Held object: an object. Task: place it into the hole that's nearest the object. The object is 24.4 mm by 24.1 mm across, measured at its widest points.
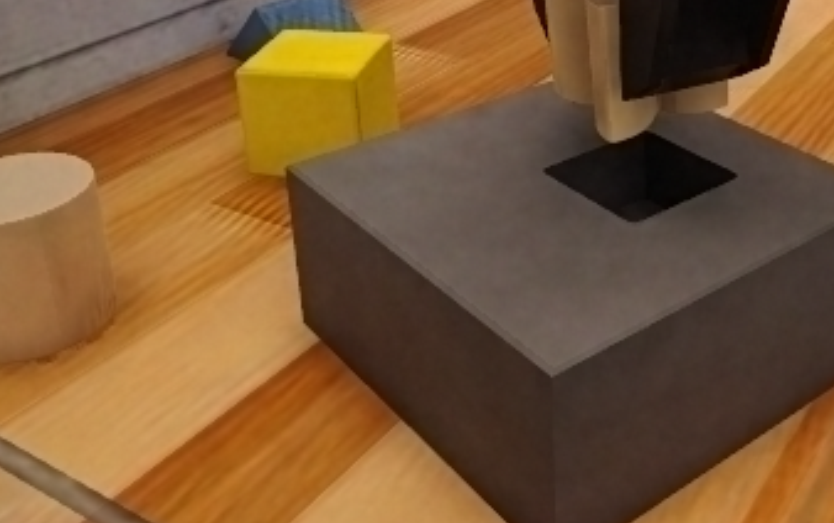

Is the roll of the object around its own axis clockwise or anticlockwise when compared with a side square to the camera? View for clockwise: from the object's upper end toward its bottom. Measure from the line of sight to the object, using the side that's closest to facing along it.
anticlockwise
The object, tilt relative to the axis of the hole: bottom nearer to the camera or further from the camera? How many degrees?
further, 5°
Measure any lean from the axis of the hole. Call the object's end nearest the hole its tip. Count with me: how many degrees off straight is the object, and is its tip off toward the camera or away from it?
5 degrees, away from the camera.
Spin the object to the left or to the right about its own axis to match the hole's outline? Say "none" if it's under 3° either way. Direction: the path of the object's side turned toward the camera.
right
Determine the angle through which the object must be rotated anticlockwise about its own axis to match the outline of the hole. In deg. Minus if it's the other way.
+13
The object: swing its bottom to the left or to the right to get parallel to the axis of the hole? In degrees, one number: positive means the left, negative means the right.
+4
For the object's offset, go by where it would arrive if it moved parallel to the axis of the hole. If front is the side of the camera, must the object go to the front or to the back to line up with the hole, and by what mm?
To the front, 3.5 mm.
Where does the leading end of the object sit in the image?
(639, 97)
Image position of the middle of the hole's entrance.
(639, 173)
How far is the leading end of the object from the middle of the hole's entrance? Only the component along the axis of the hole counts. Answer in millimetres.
13.6 mm
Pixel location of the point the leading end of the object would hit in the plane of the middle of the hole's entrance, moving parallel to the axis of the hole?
(639, 164)
